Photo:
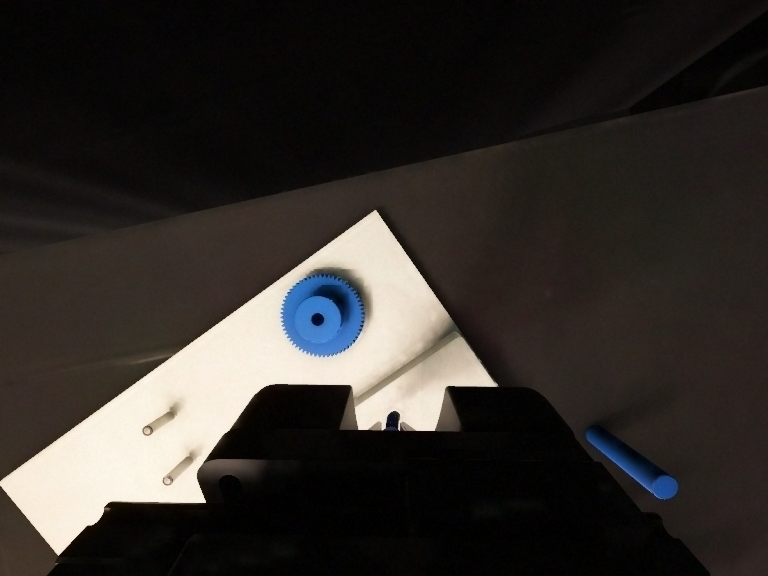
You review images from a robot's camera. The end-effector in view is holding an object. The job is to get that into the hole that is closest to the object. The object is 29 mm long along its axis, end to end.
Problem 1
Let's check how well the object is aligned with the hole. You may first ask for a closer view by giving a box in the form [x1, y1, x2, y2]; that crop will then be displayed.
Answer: [340, 350, 440, 450]
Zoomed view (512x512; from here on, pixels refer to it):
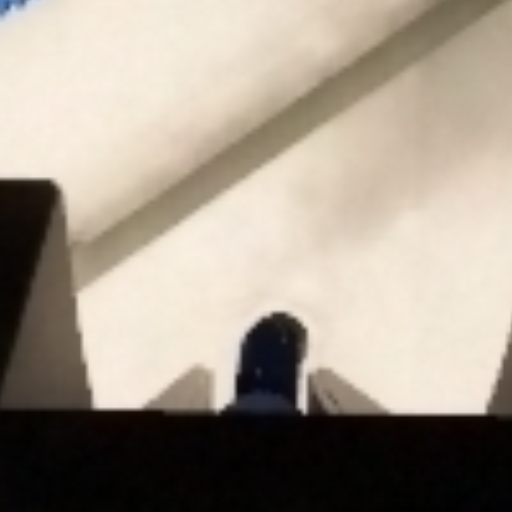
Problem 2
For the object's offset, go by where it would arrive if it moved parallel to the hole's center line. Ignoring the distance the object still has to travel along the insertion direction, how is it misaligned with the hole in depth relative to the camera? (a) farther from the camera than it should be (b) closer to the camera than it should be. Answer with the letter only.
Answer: b
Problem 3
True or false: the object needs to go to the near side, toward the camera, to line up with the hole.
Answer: False
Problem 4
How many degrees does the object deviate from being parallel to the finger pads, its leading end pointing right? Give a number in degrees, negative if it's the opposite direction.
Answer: 4
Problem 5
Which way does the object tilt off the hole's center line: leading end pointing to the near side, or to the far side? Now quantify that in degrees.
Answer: 4° to the far side
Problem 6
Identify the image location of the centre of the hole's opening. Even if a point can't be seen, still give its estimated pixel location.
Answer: x=278, y=343
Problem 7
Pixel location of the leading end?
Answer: x=270, y=349
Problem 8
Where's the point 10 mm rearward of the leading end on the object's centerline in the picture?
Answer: x=266, y=392
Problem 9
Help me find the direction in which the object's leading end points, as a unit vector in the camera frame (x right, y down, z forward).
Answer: [0.08, 0.00, 1.00]
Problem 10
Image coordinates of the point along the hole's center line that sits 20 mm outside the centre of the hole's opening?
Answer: x=284, y=437
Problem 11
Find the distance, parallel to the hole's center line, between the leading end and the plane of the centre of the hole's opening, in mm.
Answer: 14 mm
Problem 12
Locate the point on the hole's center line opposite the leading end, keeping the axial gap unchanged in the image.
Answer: x=282, y=405
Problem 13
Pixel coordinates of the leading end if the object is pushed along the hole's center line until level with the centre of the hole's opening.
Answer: x=267, y=291
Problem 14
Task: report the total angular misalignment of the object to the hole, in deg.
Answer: 5
